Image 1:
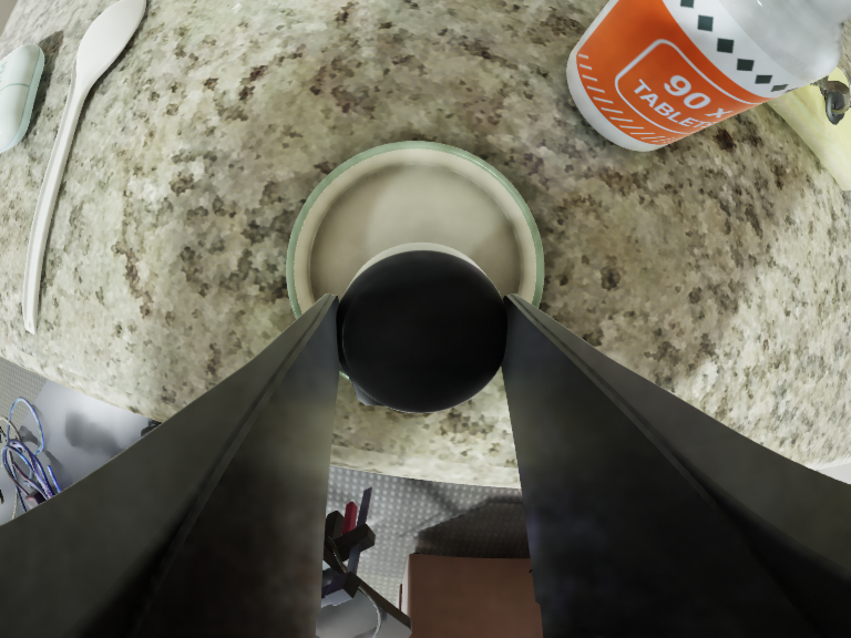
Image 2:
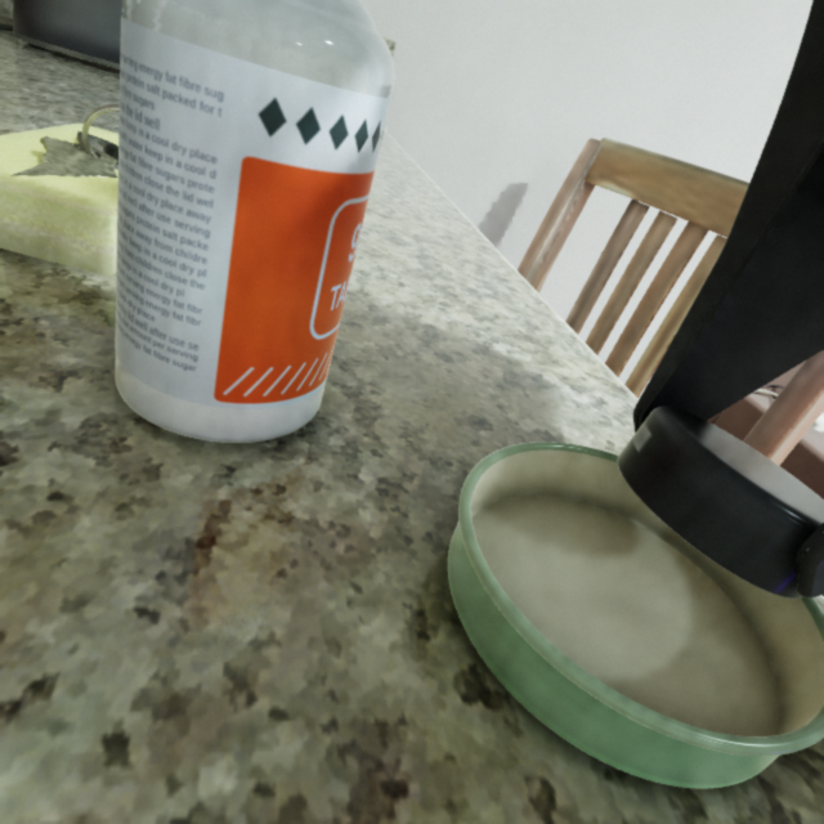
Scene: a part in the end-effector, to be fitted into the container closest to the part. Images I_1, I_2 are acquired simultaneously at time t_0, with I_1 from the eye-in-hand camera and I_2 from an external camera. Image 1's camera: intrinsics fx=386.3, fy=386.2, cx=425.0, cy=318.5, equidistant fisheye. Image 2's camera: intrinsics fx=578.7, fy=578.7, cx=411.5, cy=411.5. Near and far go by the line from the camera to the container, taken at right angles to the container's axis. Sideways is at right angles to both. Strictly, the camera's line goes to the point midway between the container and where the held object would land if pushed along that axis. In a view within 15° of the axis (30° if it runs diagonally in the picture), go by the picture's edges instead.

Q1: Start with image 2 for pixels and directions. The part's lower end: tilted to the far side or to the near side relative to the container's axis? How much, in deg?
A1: Near side, 12°
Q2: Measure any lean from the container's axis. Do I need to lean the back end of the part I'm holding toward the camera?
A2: Yes.
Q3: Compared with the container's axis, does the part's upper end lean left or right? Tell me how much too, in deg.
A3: Right, 6°
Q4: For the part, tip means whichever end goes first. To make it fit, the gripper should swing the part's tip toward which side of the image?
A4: Right
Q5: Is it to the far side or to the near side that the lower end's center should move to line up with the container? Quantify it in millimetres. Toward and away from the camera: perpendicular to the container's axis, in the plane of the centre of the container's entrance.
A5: Near side, 11.7 mm
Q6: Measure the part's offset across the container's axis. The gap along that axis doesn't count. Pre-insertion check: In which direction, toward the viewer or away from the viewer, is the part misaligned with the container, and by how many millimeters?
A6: Away from the viewer, 11.7 mm
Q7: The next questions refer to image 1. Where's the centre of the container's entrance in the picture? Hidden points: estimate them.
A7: [415, 269]
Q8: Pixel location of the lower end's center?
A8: [420, 319]
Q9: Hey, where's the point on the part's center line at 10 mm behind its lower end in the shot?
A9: [421, 334]
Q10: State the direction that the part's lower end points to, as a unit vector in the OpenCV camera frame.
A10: [-0.04, -0.35, 0.93]
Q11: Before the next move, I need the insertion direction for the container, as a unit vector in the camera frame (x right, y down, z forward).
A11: [-0.03, -0.12, 0.99]
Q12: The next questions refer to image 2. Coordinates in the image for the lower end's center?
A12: [704, 519]
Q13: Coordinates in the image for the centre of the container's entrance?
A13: [643, 554]
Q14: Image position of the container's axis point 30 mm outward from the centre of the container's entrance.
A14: [727, 427]
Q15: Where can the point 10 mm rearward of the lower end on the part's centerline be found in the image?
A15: [739, 481]
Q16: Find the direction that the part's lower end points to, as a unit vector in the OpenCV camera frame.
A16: [-0.47, 0.80, 0.37]
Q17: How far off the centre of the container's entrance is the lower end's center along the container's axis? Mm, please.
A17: 7.3 mm
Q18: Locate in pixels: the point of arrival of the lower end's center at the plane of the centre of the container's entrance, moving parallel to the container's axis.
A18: [686, 545]
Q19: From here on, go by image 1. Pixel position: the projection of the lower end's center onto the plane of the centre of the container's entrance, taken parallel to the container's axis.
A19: [420, 316]
